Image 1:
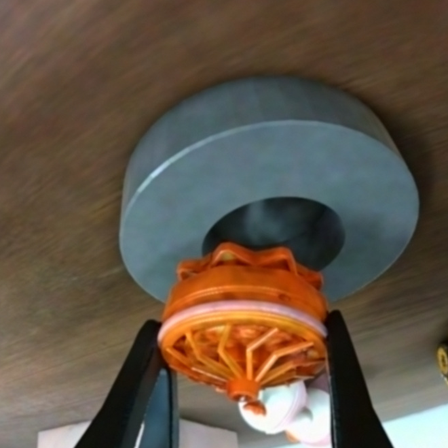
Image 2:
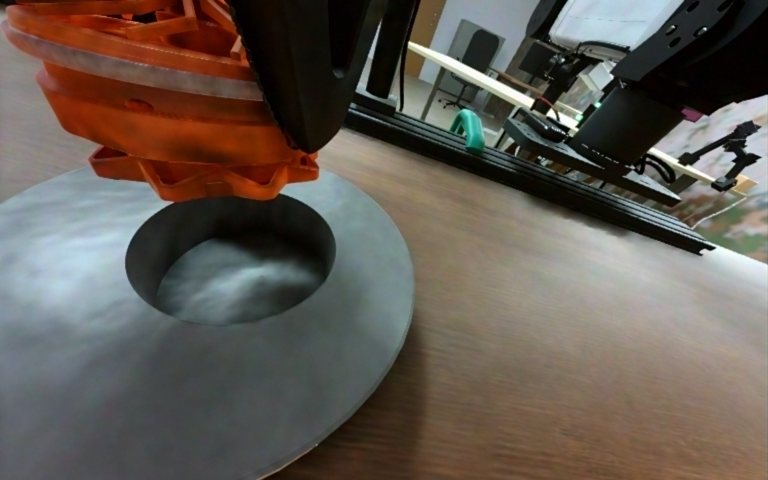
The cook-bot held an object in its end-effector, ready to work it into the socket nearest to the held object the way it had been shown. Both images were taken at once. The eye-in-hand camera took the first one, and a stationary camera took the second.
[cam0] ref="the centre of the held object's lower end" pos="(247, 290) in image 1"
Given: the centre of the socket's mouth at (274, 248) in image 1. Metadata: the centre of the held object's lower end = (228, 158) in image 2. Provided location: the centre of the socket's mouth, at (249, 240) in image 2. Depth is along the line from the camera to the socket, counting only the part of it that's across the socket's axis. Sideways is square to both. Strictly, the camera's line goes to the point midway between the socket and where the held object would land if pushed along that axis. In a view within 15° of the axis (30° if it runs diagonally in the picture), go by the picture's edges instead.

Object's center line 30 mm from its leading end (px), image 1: (243, 377)
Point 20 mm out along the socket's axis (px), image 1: (284, 295)
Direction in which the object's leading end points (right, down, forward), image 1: [0.07, -0.85, 0.51]
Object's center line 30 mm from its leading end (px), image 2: (200, 9)
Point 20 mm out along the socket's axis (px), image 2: (243, 186)
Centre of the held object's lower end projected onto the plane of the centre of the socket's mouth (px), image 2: (236, 212)
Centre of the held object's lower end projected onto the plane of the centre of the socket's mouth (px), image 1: (240, 243)

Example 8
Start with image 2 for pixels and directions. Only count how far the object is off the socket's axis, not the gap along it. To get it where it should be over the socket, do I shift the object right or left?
right

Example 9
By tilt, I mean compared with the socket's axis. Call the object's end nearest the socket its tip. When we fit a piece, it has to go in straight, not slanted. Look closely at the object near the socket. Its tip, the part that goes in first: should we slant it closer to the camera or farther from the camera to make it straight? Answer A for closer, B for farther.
B

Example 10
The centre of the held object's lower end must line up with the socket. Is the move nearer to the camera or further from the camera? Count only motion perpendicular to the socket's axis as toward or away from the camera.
Nearer

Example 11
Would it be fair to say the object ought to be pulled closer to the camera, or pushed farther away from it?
pulled

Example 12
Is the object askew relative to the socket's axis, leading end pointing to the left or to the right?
Right

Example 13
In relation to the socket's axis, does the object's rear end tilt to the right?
No

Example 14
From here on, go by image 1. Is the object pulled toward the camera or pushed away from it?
pulled

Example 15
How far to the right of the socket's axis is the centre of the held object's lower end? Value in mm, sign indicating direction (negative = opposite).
-12
